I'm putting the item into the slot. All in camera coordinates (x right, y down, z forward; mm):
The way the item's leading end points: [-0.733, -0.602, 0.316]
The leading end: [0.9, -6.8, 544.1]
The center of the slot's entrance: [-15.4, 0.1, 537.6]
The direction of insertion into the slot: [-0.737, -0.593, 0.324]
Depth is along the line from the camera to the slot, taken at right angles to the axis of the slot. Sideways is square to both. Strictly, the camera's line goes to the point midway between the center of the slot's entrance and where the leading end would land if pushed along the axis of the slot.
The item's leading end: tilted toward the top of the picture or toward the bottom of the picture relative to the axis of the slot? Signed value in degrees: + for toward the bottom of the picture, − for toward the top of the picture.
-1

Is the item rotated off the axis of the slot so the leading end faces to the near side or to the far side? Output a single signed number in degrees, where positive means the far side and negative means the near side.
0

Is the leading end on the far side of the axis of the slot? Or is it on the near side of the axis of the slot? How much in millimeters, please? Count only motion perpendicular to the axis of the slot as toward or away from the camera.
far side, 8.8 mm

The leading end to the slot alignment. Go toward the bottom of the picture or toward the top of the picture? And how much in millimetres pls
down, 15.7 mm
